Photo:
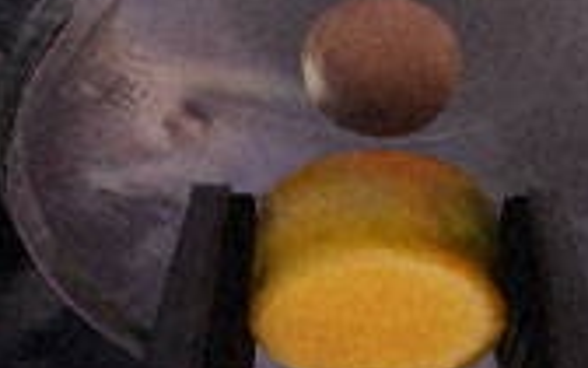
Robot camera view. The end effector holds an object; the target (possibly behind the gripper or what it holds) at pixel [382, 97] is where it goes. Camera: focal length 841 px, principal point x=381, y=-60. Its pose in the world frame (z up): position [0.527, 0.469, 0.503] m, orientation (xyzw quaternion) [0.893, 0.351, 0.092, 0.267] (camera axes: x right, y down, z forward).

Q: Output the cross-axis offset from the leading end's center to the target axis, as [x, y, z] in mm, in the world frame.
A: [-4.5, 5.2, 0.0]
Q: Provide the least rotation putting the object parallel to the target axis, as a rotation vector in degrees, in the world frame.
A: [-2, -2, 0]
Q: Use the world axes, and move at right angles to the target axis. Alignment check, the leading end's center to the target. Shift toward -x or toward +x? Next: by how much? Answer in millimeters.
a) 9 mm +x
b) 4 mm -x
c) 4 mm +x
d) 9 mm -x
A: b
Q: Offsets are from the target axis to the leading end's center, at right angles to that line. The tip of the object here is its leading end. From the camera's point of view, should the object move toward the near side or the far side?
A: Toward the near side.
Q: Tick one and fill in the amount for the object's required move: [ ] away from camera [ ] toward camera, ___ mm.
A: Toward camera, 7 mm
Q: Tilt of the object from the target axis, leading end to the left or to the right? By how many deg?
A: 0°
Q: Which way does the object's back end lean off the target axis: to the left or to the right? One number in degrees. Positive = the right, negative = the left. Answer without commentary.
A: 0
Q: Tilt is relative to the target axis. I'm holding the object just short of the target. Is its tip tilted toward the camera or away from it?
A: Toward the camera.
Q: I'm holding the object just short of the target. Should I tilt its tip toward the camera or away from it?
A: Away from the camera.
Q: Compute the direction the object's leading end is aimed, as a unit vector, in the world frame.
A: [-0.03, 0.03, -1.00]
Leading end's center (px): x=378, y=224
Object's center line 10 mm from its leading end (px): x=376, y=293
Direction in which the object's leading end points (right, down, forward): [0.02, -0.58, 0.82]
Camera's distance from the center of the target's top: 12.5 cm
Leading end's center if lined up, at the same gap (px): x=379, y=189
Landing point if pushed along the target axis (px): x=380, y=131
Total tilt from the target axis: 3°
